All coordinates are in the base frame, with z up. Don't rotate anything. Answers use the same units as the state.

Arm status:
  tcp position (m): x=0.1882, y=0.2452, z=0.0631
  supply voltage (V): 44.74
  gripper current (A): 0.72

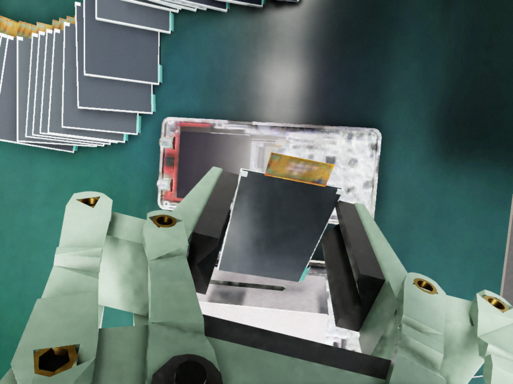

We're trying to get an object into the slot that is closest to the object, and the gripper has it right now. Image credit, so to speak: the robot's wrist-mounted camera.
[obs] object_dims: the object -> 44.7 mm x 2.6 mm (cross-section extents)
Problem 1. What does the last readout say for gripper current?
0.72 A
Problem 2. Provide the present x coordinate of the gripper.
0.1882 m
